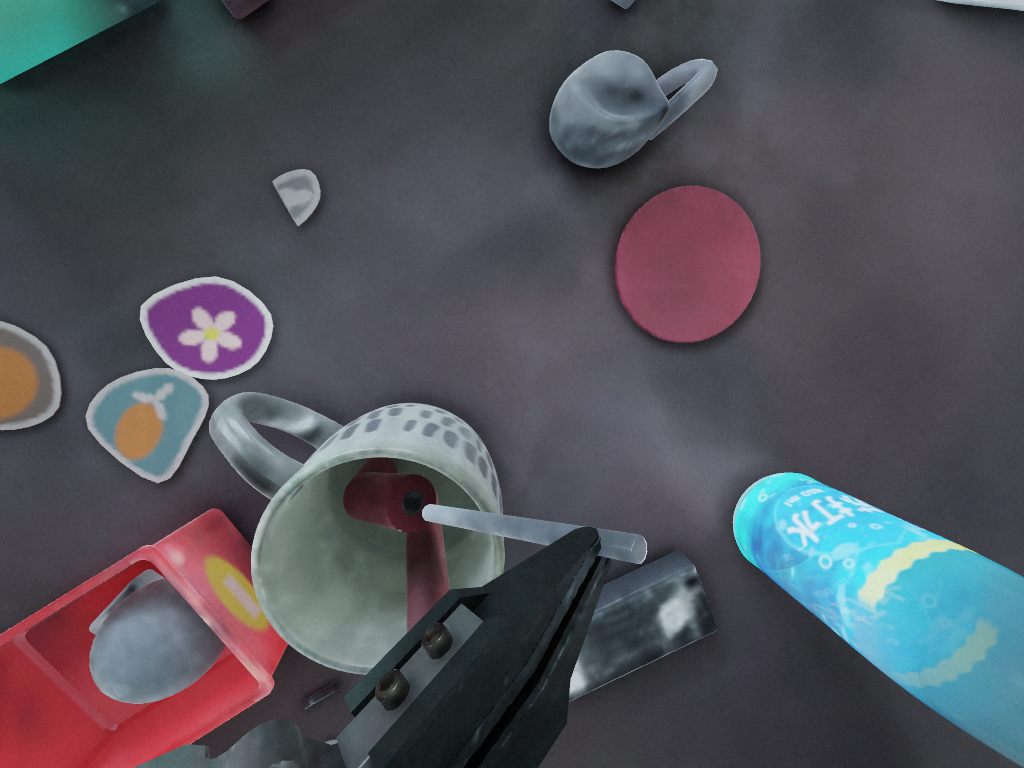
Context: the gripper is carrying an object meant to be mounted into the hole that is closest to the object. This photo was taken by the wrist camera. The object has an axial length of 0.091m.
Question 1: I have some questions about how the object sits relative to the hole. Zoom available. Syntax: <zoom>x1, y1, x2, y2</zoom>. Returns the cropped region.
<zoom>360, 470, 490, 600</zoom>
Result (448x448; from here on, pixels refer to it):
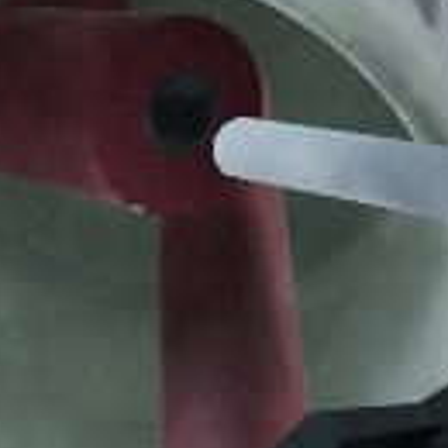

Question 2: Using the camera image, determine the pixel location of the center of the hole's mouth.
x=182, y=113

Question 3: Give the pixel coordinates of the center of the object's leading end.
x=235, y=146

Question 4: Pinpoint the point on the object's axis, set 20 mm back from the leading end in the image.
x=339, y=164

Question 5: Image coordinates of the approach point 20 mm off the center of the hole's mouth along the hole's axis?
x=275, y=126

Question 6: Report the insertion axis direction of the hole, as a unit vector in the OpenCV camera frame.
[-0.70, 0.13, 0.70]

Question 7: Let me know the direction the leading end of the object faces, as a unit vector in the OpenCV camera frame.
[-0.68, 0.13, 0.72]

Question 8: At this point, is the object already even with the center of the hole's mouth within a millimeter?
No

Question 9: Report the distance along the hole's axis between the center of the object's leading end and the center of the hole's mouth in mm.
16.8 mm

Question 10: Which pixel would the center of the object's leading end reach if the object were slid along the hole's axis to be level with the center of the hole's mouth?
x=158, y=133

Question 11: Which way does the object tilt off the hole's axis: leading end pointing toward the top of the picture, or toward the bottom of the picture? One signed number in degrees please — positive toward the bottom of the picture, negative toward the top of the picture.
0

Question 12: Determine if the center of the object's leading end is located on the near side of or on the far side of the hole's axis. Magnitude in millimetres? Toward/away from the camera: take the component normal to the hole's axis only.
2.6 mm to the near side

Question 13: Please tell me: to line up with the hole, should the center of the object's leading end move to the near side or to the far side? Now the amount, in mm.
2.6 mm to the far side

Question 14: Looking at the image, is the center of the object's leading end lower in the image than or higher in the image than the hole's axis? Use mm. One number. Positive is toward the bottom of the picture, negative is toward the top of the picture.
2.8

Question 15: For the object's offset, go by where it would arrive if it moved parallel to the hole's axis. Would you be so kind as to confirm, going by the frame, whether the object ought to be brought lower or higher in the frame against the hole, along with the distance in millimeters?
Higher, 2.8 mm
